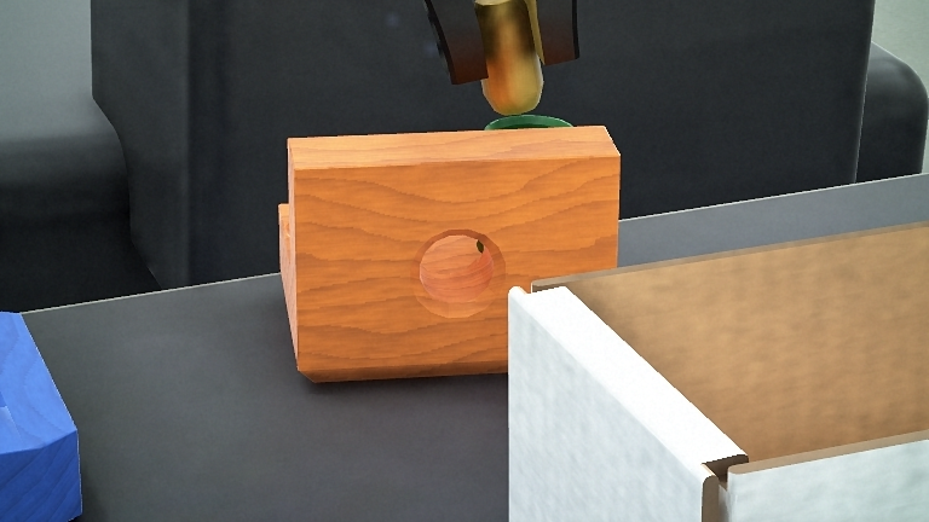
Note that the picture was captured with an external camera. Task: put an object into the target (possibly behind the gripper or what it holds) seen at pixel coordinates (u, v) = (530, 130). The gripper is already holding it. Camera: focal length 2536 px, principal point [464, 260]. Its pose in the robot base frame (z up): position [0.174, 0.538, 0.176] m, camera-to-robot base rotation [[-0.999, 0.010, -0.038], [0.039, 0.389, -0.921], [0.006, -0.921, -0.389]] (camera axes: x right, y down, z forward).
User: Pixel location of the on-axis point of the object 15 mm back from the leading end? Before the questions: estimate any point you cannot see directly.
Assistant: [503, 35]
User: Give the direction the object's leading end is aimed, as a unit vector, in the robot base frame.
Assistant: [-0.19, -0.01, -0.98]
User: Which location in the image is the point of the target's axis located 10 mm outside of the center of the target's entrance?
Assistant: [531, 81]
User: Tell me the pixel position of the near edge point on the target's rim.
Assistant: [530, 144]
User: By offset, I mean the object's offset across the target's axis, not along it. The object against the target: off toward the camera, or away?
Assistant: away
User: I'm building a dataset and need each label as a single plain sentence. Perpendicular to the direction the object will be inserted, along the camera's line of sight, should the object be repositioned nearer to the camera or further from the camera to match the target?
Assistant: It should be repositioned nearer to the camera.
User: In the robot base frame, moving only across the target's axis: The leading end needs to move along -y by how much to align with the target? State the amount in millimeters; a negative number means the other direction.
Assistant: -4.0
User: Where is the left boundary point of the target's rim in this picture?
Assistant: [490, 129]
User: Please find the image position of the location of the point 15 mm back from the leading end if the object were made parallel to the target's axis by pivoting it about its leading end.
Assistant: [518, 34]
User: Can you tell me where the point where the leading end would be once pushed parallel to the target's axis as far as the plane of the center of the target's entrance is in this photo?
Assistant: [517, 123]
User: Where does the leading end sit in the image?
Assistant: [517, 107]
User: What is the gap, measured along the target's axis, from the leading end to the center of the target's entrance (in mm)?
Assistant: 3.3
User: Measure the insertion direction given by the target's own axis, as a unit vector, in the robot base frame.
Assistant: [0.00, 0.00, -1.00]
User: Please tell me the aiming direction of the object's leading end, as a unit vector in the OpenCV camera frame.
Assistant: [0.18, 0.90, 0.40]
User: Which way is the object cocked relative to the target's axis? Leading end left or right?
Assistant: right
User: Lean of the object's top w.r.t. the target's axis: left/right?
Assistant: left
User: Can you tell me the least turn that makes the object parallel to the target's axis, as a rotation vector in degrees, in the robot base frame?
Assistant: [0, -11, 0]
